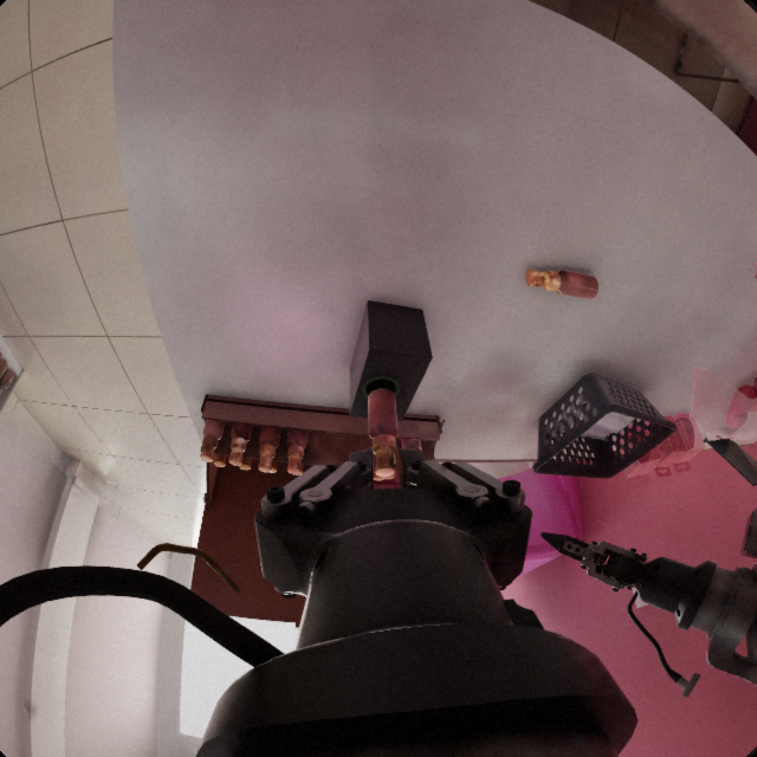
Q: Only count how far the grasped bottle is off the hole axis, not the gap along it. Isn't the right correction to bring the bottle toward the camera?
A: No
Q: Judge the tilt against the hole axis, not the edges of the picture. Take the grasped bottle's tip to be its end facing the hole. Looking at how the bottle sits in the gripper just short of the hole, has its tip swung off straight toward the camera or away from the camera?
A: Its tip has swung 3° toward the camera.
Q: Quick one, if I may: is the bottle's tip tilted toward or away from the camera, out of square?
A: Toward
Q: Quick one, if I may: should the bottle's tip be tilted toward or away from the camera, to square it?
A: Away
